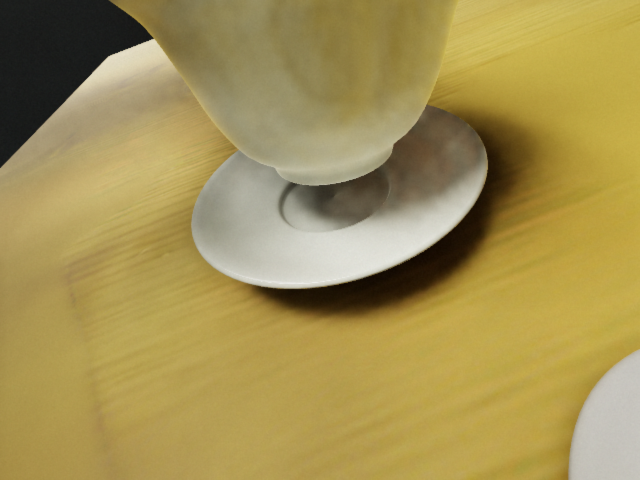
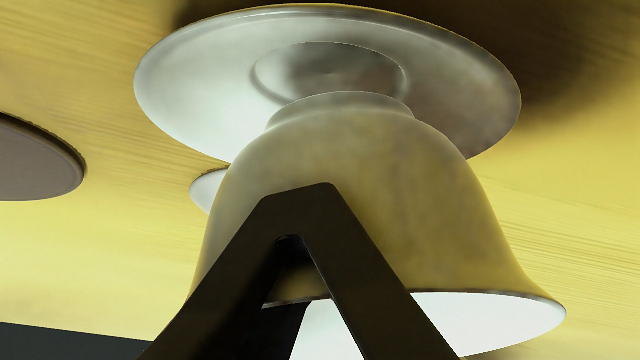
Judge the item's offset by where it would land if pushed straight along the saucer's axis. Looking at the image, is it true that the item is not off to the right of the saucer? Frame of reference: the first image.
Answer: No
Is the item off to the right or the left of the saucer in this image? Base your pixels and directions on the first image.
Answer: The right
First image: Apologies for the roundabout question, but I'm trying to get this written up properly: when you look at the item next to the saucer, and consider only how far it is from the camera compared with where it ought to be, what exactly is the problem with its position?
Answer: It's too far from the camera
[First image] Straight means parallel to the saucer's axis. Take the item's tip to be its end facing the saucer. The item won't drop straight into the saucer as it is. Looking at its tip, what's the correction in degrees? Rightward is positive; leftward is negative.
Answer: +4.9°
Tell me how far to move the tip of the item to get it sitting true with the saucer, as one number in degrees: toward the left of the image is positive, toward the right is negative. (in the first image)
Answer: -4.9°
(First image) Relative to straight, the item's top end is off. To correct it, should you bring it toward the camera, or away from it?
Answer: toward
